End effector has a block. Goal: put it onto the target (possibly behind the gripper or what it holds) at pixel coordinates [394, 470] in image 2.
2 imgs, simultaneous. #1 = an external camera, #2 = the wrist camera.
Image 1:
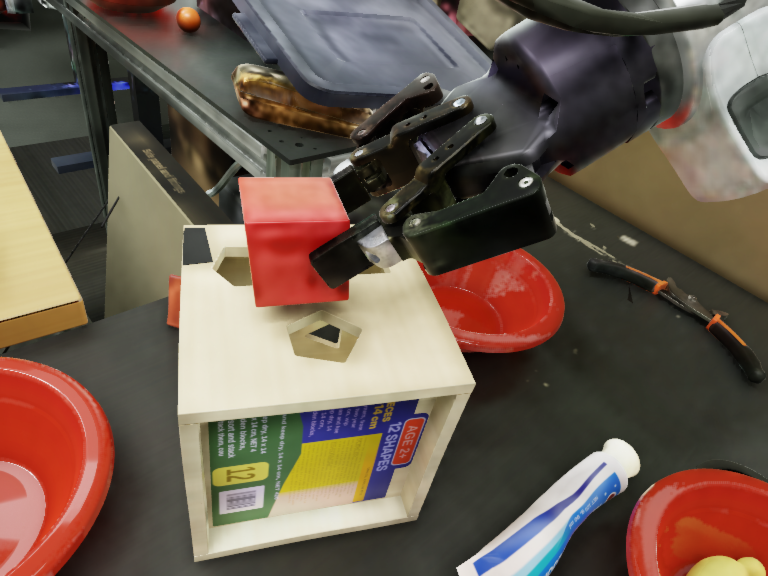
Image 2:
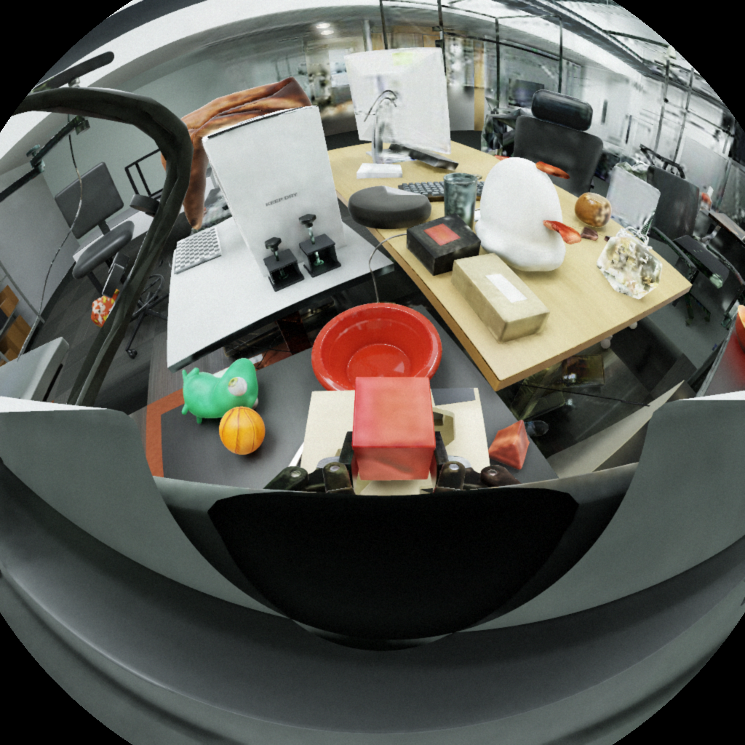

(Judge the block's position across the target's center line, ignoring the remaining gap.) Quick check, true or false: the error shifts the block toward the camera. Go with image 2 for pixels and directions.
False
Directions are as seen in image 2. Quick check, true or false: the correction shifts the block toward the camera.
True
